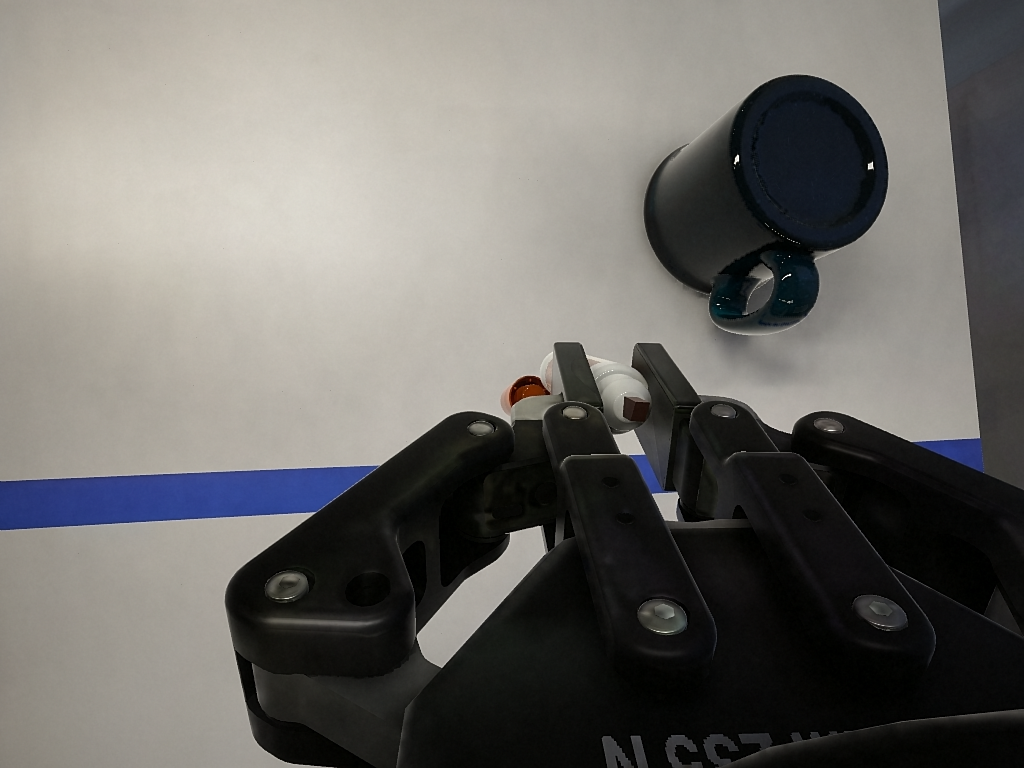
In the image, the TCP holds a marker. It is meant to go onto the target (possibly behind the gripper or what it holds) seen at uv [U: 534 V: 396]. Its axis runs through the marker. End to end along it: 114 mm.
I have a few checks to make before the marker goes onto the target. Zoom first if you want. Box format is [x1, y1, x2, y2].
[510, 330, 620, 440]
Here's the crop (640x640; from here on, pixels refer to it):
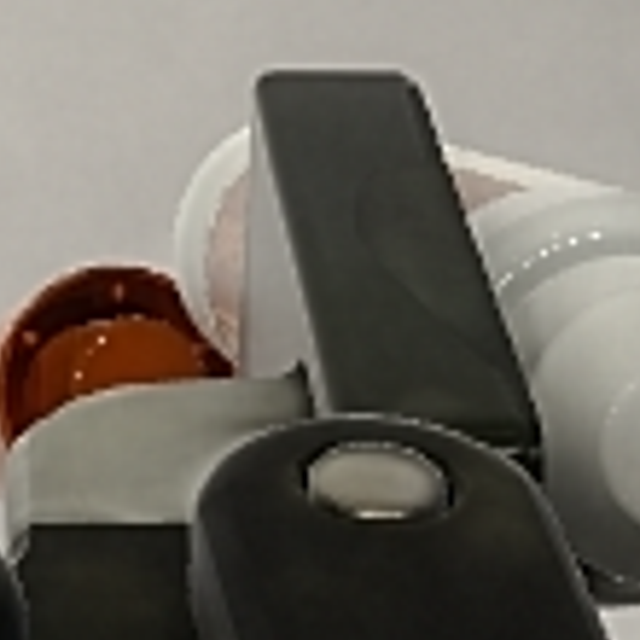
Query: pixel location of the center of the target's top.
(141, 387)
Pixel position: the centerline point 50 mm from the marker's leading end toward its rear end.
(444, 318)
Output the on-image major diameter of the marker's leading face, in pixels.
272 px
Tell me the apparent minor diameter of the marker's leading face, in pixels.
267 px
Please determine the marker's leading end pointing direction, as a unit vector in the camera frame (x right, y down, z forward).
[-0.06, -0.09, 0.99]
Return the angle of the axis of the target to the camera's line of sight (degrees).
16.0 degrees
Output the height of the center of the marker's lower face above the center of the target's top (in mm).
19.0 mm
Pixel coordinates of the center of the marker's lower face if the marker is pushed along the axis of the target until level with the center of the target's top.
(222, 276)
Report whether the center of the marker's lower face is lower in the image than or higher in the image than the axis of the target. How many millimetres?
Higher, 5.7 mm
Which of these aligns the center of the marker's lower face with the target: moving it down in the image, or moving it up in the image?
Down
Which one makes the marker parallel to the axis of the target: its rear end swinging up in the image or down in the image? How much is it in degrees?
Up, 7.0 degrees
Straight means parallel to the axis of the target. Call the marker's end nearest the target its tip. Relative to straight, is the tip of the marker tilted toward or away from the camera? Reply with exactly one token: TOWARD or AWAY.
AWAY
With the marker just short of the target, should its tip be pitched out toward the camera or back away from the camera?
Out toward the camera
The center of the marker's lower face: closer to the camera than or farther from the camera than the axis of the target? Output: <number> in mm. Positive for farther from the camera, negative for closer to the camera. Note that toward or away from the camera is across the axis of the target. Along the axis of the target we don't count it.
7.9
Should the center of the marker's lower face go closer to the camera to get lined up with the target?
Yes
